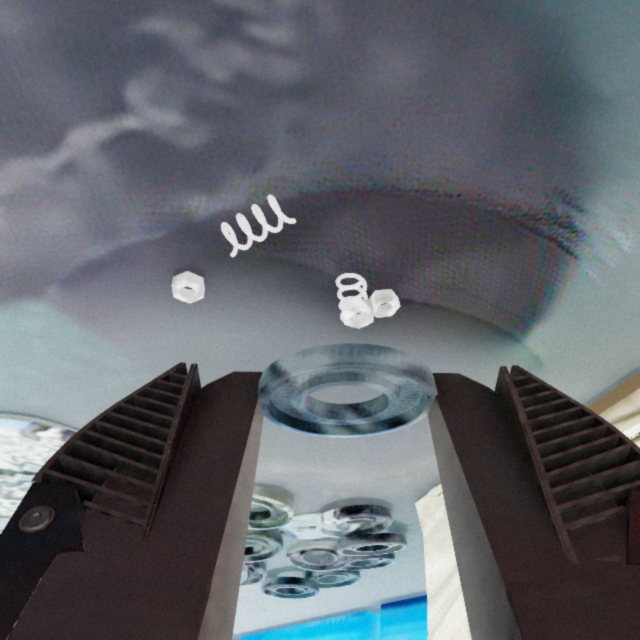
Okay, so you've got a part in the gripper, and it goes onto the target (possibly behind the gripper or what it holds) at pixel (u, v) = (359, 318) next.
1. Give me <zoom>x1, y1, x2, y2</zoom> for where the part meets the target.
<zoom>140, 200, 450, 510</zoom>
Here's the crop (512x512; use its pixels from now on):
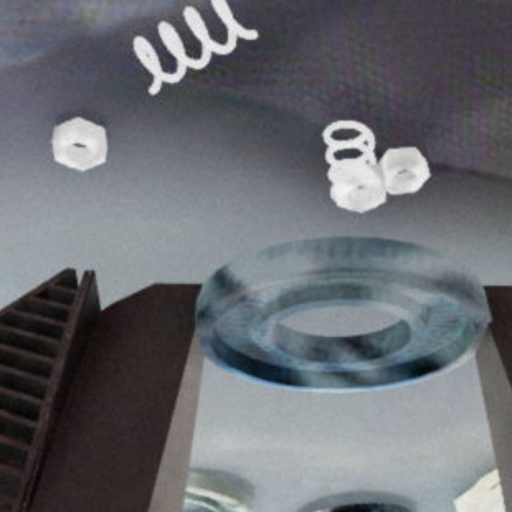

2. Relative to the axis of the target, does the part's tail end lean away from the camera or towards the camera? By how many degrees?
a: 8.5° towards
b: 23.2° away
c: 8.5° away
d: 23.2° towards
c

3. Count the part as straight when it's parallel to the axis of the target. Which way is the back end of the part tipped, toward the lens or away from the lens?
Away from the lens

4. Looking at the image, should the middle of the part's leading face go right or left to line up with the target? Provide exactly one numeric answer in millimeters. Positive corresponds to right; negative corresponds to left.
6

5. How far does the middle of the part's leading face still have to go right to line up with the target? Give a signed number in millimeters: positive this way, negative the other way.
6

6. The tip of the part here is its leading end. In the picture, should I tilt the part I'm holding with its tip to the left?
Yes

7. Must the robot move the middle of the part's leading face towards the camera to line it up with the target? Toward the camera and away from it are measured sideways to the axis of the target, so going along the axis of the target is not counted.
Yes

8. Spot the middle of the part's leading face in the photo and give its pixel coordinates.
[340, 308]

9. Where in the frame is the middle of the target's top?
[362, 196]

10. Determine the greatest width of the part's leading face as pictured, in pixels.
288 px

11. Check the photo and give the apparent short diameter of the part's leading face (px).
125 px

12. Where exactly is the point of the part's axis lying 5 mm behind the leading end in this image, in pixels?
[341, 336]

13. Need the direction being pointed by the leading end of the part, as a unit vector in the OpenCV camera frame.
[0.00, -0.84, 0.55]

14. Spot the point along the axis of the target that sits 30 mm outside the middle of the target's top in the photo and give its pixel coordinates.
[383, 336]

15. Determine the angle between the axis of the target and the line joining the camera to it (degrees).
48.3°

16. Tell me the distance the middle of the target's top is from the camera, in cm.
14.6 cm

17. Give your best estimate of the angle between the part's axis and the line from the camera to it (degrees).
64.7°

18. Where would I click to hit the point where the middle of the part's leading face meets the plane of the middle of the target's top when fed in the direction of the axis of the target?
[328, 204]

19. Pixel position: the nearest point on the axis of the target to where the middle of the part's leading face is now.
[377, 300]
